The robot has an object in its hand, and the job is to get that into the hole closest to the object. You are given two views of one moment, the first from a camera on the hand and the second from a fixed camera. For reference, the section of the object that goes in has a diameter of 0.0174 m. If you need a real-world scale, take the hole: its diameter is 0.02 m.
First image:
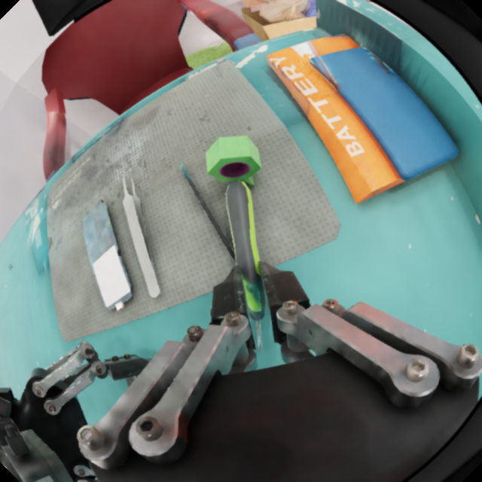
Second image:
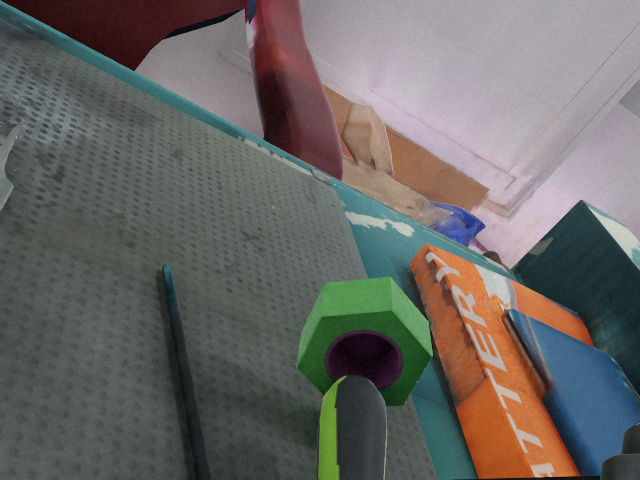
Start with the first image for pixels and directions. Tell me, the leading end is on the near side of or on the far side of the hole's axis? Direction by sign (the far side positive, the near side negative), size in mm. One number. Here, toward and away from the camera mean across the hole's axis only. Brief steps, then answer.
The first image: leading end at [236, 183], hole at [234, 170]
The second image: leading end at [354, 389], hole at [363, 362]
Let g be the gap along the axis, d the offset away from the first image's camera, and s the offset to the right in the first image
s ≈ -0.1 mm
In the first image it looks 9.6 mm out along the axis: 0.87 g + 0.5 d = 9.6
In the second image it looks -2.6 mm across the axis (right is positive): -0.73 d + 0.68 s = -2.6
Solving: g = 9.0 mm, d = 3.5 mm
Final answer: +3.5
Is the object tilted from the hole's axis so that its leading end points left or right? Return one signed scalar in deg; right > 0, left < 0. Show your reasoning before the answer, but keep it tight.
Leading end at [236, 183]
50 mm back along its center line: [247, 253]
If it were straight, that would be at [246, 253]
The difference has a component of 0.6 px right
At about 1.55 px/mm, that's 0.6 / 1.55 = 0.4 mm
Its tail end leans asin(0.4 / 50) = 0° that way
Final answer: 0
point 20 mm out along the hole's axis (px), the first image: [238, 195]
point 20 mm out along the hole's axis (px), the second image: [363, 410]
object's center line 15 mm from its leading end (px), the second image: [353, 428]
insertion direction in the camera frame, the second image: [0.06, -0.46, 0.89]
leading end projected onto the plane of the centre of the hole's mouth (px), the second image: [354, 368]
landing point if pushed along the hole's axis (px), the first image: [235, 172]
